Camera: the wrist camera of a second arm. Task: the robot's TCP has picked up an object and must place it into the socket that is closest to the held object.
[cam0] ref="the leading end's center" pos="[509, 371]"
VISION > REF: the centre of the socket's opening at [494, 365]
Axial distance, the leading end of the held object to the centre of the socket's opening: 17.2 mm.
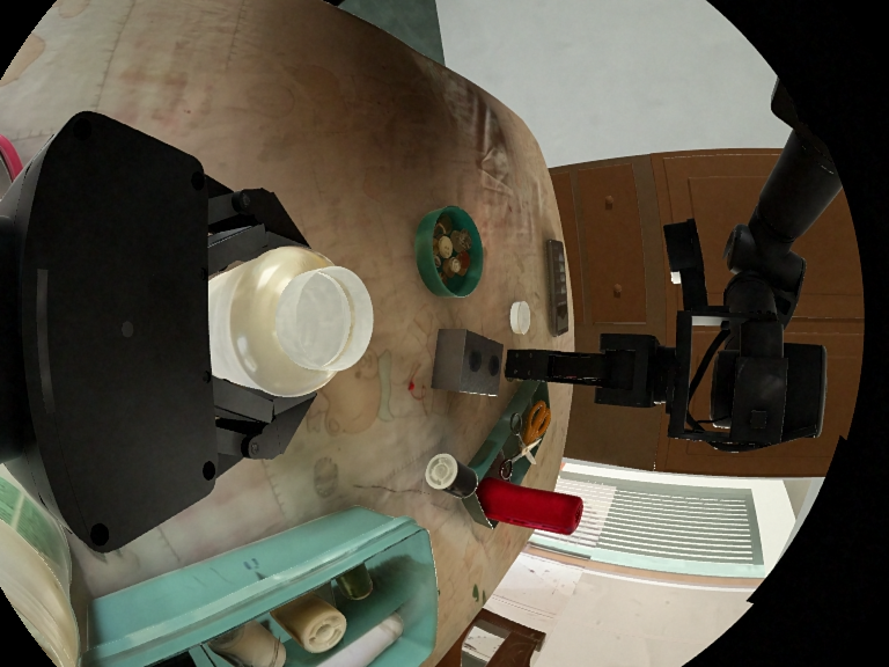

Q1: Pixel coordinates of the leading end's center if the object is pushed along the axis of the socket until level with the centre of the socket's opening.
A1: [493, 370]
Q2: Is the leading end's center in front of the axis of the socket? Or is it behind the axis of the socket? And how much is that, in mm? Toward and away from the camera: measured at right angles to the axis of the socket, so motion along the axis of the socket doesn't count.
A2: Can't tell exactly from this view: somewhere between 5.0 mm in front and 6.0 mm behind. I'd look again from closer, or from another side.
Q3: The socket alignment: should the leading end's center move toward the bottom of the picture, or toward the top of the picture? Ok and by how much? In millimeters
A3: up, 5.3 mm
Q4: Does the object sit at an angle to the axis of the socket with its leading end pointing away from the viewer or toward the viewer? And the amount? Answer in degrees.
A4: away, 3°
